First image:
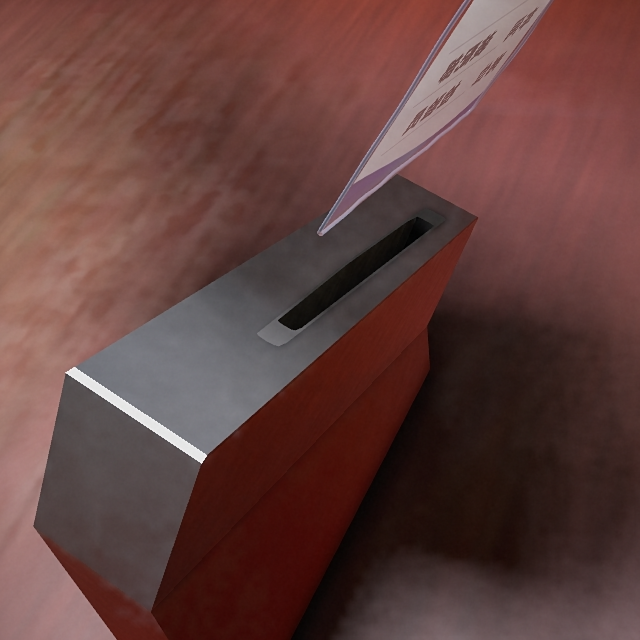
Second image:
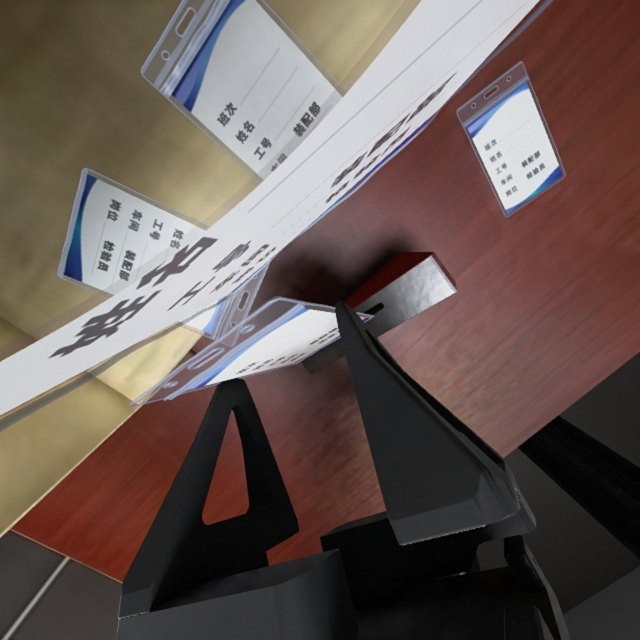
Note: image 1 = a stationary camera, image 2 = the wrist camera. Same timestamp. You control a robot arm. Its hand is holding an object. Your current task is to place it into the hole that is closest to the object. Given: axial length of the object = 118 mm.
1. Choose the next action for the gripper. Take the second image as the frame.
Tilt the object's back end 18.5 degrees toward the bottom of the picture, pivoting on its leading end. Then push it straight in.
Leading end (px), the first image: [400, 168]
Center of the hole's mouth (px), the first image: [364, 265]
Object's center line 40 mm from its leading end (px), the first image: [499, 27]
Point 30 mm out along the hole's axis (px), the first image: [410, 153]
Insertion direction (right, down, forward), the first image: [-0.31, 0.78, 0.54]
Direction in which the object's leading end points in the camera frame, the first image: [-0.40, 0.55, 0.74]
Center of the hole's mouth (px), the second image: [344, 329]
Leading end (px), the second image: [332, 341]
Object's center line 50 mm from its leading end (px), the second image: [299, 346]
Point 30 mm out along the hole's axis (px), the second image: [329, 342]
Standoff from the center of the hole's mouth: 26.0 mm
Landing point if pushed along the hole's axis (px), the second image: [345, 329]
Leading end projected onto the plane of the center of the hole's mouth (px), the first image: [361, 264]
